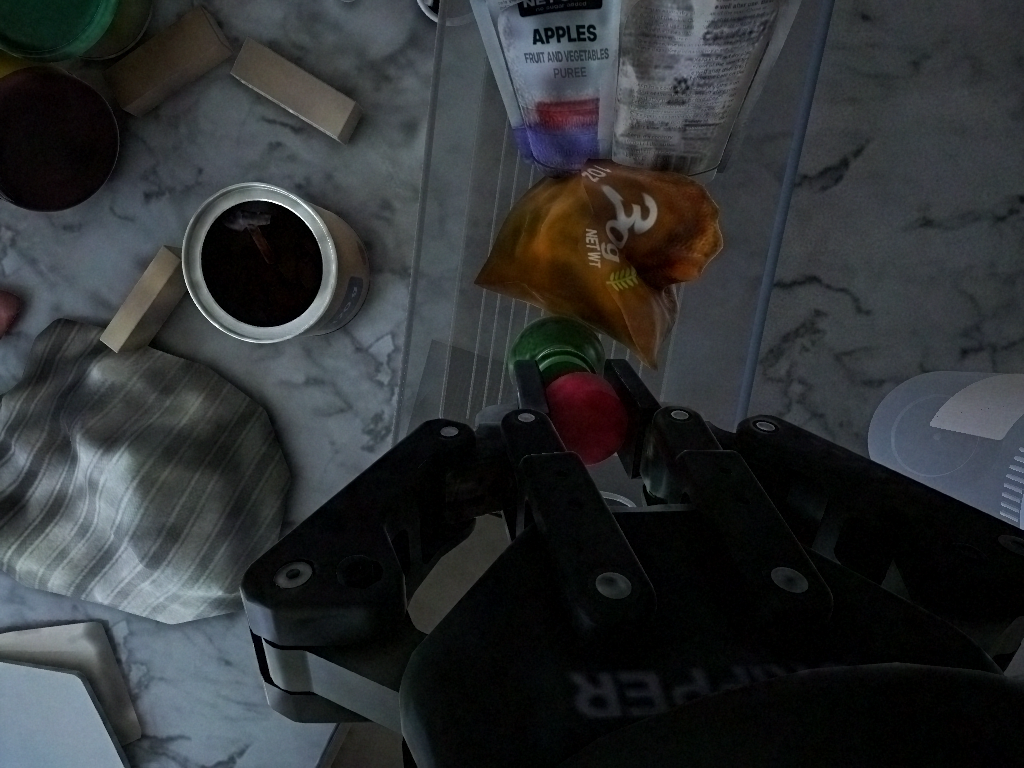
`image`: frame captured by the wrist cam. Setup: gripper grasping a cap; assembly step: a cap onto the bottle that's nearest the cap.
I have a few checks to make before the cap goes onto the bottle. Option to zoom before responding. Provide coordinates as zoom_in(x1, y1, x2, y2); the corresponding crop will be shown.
zoom_in(520, 310, 670, 460)
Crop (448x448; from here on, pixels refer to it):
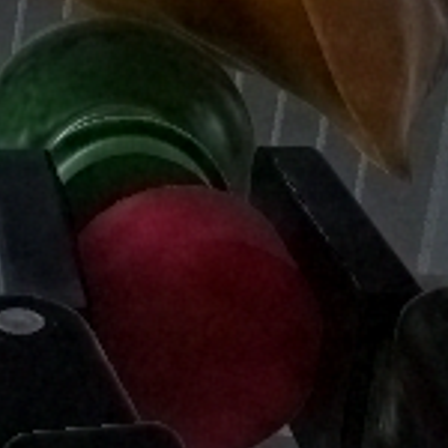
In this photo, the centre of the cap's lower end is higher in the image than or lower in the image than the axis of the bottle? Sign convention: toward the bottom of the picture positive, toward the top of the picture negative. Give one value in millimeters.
2.1
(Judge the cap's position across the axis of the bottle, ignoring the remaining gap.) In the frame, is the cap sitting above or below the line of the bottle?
Below
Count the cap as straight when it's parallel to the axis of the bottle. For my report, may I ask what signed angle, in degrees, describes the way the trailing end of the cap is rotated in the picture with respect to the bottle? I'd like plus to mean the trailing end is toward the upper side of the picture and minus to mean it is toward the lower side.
-17°
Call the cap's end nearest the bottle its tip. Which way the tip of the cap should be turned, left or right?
It should be turned to the right.
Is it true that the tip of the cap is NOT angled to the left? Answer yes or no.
no
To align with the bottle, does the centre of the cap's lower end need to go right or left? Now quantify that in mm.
Left, 2.9 mm
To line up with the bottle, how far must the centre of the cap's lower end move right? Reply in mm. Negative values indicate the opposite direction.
-2.9
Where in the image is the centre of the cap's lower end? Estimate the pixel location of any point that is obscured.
[170, 294]
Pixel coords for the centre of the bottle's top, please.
[134, 249]
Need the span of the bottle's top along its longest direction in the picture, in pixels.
196 px
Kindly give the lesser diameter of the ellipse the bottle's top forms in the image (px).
191 px
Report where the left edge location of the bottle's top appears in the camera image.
[36, 248]
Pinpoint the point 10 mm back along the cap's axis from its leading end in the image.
[192, 343]
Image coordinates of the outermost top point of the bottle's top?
[135, 152]
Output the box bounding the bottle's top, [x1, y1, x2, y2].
[37, 153, 231, 344]
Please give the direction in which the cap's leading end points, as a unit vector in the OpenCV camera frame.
[-0.10, -0.42, 0.90]
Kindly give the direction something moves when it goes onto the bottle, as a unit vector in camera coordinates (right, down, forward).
[0.05, -0.14, 0.99]
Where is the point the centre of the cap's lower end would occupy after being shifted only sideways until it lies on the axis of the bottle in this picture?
[141, 273]
